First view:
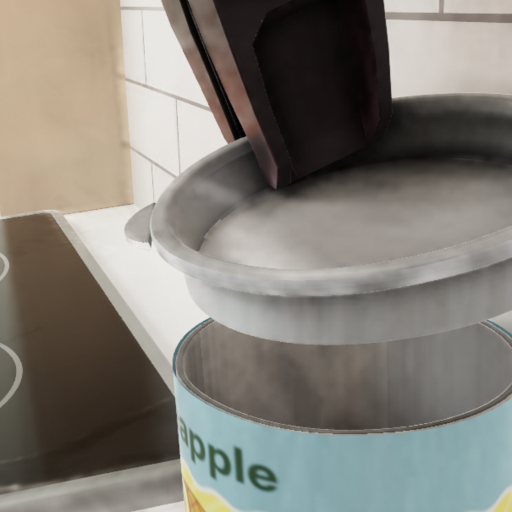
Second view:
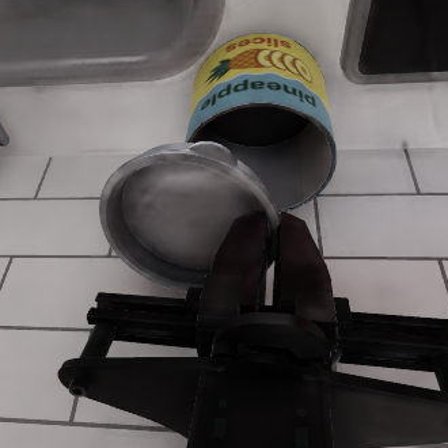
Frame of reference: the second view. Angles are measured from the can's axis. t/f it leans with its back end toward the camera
true
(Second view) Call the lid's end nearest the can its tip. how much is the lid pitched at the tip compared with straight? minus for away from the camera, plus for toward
-10°
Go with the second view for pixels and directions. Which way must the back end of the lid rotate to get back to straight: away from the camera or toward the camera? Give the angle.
Away from the camera, 10°
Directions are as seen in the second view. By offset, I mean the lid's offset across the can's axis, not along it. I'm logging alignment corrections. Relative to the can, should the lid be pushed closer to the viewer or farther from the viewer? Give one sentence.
It should be pushed farther from the viewer.
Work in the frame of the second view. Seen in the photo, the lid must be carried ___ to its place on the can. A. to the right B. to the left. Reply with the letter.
A
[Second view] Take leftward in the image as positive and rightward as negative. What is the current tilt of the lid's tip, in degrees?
-6°
